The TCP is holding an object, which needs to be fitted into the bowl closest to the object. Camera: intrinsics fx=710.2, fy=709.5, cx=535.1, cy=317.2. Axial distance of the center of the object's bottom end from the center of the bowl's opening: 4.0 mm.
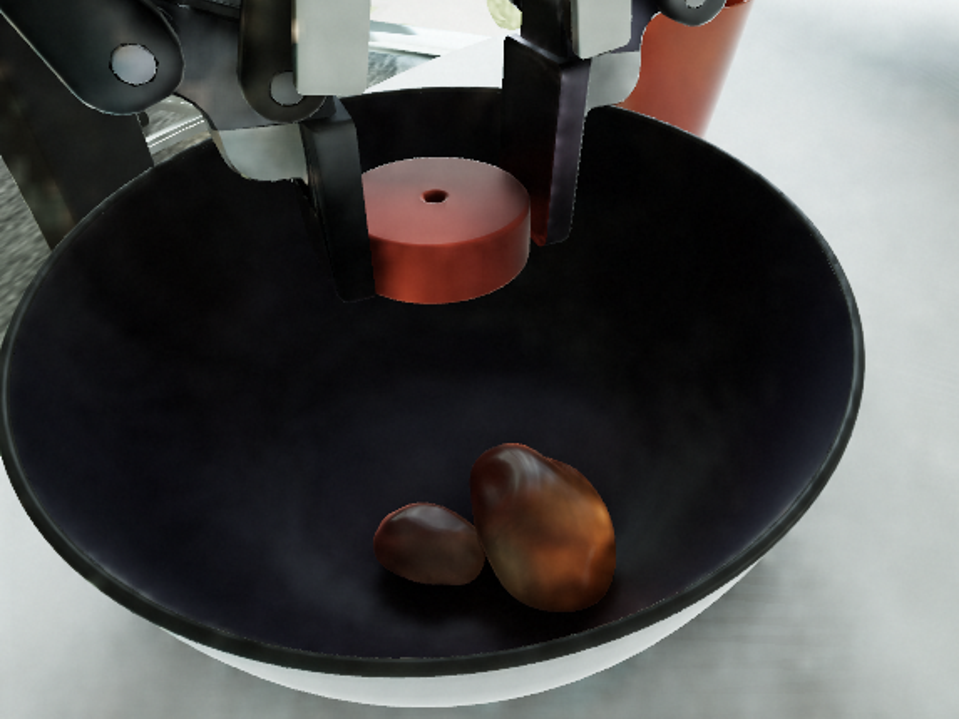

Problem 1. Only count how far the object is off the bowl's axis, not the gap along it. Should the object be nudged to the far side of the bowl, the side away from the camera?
Yes
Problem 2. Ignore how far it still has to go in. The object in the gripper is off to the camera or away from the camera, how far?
To the camera, 1 mm.
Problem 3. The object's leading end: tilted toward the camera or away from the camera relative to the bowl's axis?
toward
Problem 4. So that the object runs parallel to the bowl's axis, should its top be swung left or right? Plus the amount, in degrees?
0°
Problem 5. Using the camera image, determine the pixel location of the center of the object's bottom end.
[438, 252]
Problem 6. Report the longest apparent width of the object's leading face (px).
184
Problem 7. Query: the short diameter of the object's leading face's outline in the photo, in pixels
98
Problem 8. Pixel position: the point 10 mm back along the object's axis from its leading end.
[435, 209]
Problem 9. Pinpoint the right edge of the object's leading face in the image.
[528, 248]
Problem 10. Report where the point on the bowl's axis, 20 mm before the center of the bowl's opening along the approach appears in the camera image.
[445, 183]
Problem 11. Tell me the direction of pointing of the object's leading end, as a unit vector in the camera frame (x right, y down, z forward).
[-0.03, 0.79, 0.61]
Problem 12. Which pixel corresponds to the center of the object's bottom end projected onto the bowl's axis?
[448, 249]
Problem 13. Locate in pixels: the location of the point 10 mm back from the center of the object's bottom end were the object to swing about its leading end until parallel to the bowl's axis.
[435, 212]
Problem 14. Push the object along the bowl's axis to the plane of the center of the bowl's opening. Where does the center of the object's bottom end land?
[439, 267]
